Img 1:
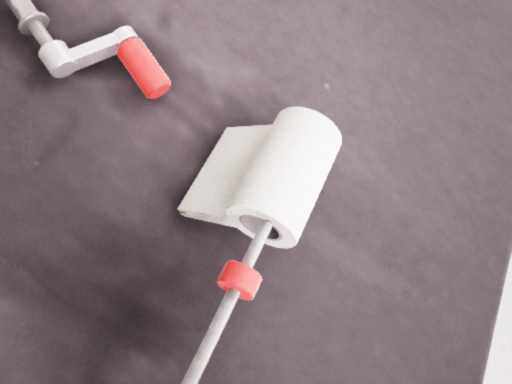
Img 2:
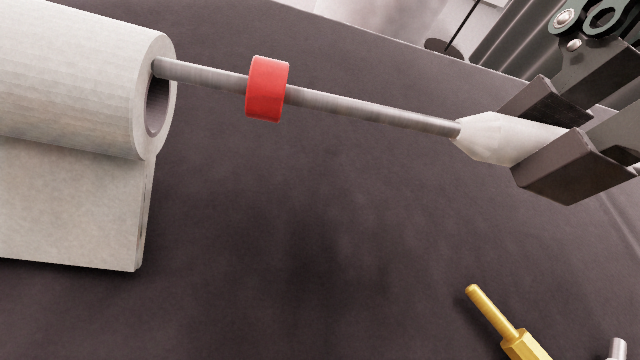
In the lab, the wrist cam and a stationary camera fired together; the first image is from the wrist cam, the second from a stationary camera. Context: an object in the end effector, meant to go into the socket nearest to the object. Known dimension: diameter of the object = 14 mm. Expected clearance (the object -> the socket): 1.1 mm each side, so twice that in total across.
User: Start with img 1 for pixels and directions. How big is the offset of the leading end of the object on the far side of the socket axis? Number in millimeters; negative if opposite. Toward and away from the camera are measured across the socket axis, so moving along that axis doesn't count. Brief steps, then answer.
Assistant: Img 1: leading end at (268, 221), socket at (260, 228)
Img 2: leading end at (153, 66), socket at (158, 100)
Let g be the gap along the axis, d the offset away from img 1's camera, and s the offset to the right in img 1
s ≈ 1.5 mm
In img 1 it looks -3.4 mm out along the axis: 0.94 g + 0.35 d = -3.4
In img 2 it looks -7.0 mm across the axis (down is positive): 0.54 d - 0.84 s = -7.0
Solving: g = 0.3 mm, d = -10.6 mm
Answer: -10.6
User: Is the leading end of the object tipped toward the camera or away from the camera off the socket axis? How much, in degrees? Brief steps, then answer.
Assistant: If it were straight, the object would be seen about 68° from end-on
It's seen about 65° from end-on
Its rear end leans 68 - 65 = 3° toward the camera, so its leading end points away from the camera
Answer: away, 3 degrees
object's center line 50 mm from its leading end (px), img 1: (206, 349)
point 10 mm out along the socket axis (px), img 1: (249, 249)
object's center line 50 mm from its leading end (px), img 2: (368, 111)
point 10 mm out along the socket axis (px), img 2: (200, 109)
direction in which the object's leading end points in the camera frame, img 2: [-0.97, -0.16, -0.17]
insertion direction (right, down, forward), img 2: [-0.96, -0.19, -0.21]
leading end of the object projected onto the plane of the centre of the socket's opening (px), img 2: (151, 65)
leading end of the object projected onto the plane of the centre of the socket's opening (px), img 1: (268, 221)
